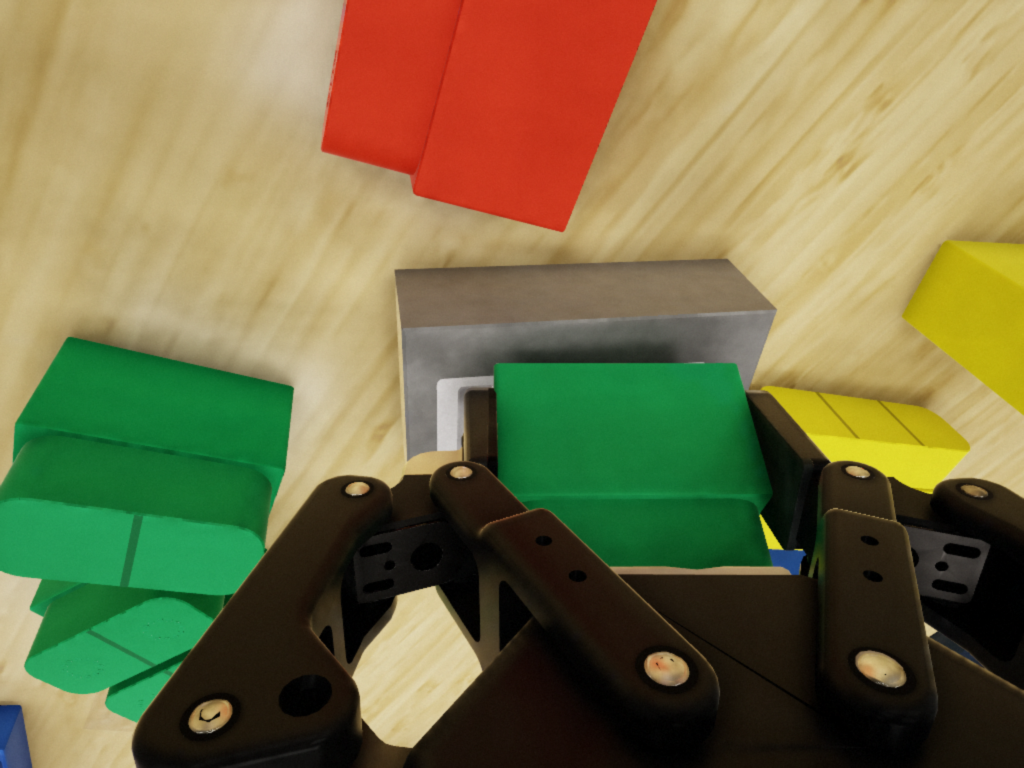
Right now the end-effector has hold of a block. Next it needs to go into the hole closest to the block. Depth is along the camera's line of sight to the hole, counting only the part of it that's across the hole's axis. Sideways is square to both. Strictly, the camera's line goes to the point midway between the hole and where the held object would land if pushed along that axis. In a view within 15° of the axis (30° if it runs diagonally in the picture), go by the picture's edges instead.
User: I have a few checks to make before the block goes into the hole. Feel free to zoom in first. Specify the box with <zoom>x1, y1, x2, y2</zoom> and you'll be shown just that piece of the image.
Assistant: <zoom>300, 170, 820, 690</zoom>
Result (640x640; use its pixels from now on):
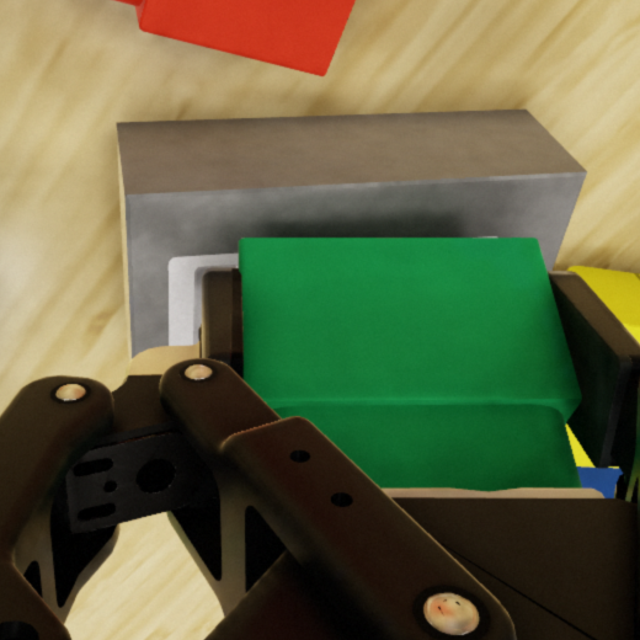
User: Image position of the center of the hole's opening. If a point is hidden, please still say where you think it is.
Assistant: [330, 316]
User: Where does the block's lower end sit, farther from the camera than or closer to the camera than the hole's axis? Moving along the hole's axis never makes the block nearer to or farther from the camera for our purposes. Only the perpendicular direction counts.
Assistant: Closer
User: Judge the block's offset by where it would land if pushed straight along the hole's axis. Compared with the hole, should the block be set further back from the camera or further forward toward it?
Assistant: Further back
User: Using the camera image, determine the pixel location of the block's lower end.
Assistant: [379, 281]
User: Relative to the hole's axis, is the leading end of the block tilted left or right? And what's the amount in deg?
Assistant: 14° right
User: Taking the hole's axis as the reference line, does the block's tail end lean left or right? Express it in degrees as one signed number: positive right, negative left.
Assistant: -14
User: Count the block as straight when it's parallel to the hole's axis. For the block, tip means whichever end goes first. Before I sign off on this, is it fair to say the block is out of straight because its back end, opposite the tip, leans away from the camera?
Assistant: Yes
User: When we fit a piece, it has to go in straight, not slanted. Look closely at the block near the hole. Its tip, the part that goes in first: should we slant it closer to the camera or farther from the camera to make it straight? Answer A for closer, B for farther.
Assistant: B
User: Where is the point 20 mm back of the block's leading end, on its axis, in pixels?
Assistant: [389, 359]
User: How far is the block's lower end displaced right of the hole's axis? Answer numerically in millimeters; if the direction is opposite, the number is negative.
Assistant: +14
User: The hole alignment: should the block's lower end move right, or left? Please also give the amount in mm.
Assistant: 14 mm left
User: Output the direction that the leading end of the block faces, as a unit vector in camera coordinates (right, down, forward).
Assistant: [-0.02, -0.80, 0.60]
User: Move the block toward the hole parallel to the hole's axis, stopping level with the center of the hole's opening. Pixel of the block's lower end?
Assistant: [364, 251]
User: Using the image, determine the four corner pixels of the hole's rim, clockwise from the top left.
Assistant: [194, 267], [475, 247], [445, 357], [192, 381]
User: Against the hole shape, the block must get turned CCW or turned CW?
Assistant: CW
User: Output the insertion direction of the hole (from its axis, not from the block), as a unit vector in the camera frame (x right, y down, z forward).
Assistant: [-0.19, -0.60, 0.77]
